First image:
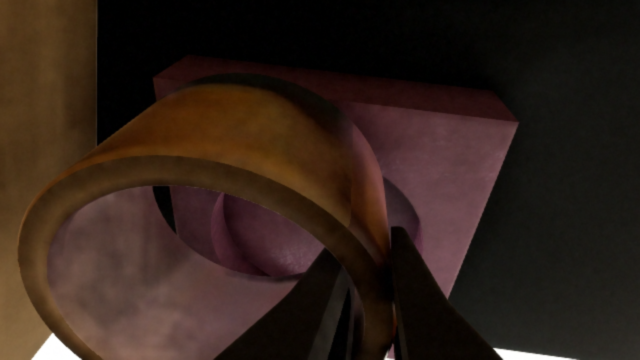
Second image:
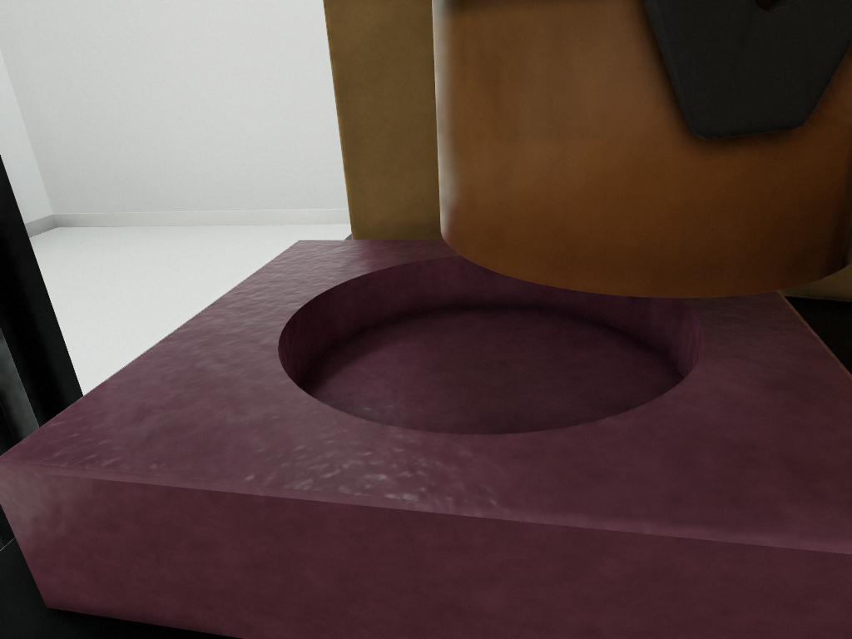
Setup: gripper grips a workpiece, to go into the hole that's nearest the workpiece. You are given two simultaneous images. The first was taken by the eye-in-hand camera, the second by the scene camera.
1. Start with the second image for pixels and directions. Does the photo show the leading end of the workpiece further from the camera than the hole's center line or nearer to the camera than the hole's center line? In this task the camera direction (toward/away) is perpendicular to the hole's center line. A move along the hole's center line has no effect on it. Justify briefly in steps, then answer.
The second image: leading end at [630, 225], hole at [483, 316]
The first image: leading end at [256, 199], hole at [314, 247]
Let g be the gap along the axis, d the offset away from the second image's camera, and s the offset to the right in the second image
s ≈ 30.4 mm
In the second image it looks 19.2 mm out along the axis: 0.91 g + 0.4 d - 0.05 s = 19.2
In the first image it looks -21.7 mm across the axis (right is positive): -1.0 d - 0.05 s = -21.7
Solving: g = 13.9 mm, d = 20.2 mm
Answer: further

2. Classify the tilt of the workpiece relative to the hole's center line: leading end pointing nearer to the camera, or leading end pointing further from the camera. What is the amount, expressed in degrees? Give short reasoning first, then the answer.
If it were straight, the workpiece would be seen about 75° from end-on
It's seen about 74° from end-on
Its tail end leans 75 - 74 = 1° nearer to the camera, so its leading end points further from the camera
Answer: 1° further

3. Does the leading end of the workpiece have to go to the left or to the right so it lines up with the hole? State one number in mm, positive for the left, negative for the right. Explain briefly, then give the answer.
Leading end at [630, 225], hole at [483, 316]
Gap along the axis ≈ 13.9 mm
Pushed straight in, it lands at [625, 284]
Its miss has a component of 141.5 px to the right
Scale that way ≈ 4.65 px/mm
Offset = 141.5 / 4.65 = 30.4 mm
Answer: 30.4

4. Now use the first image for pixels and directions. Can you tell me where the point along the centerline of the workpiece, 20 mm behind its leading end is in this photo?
[239, 238]

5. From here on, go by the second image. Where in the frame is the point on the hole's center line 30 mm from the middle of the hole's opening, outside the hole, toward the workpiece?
[479, 172]

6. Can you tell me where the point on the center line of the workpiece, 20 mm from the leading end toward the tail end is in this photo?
[639, 131]

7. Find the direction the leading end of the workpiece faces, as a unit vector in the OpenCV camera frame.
[0.05, 0.91, 0.42]

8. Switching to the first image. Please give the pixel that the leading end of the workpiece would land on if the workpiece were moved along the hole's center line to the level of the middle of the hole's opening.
[265, 176]

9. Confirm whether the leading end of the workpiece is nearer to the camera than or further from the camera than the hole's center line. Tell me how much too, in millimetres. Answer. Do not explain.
26.6 mm nearer

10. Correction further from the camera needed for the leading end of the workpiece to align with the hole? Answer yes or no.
yes
